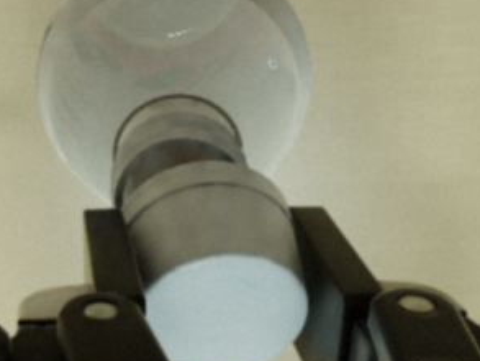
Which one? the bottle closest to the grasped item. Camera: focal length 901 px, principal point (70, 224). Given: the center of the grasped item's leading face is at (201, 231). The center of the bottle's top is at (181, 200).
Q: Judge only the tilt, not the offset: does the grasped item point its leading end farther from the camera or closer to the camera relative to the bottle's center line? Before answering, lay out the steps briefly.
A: Leading end at (201, 231)
20 mm back along its center line: (218, 307)
If it were straight, that would be at (207, 288)
The difference has a component of 21.5 px farther from the camera
At about 5.03 px/mm, that's 21.5 / 5.03 = 4.3 mm
Its back end leans asin(4.3 / 20) = 12° that way, so its leading end points closer to the camera
=> Closer
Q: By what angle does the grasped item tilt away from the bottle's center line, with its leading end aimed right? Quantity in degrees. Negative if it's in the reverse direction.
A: -4
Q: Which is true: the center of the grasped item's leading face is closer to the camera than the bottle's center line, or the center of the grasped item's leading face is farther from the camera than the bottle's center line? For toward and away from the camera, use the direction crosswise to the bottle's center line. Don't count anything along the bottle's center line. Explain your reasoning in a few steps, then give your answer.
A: Leading end at (201, 231), bottle at (181, 200)
Gap along the axis ≈ 3.6 mm
Pushed straight on, it lands at (200, 222)
Its miss has a component of 24.2 px farther from the camera
Scale that way ≈ 4.72 px/mm
Offset = 24.2 / 4.72 = 5.1 mm
=> Farther
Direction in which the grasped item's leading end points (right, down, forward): [-0.03, -0.64, 0.77]
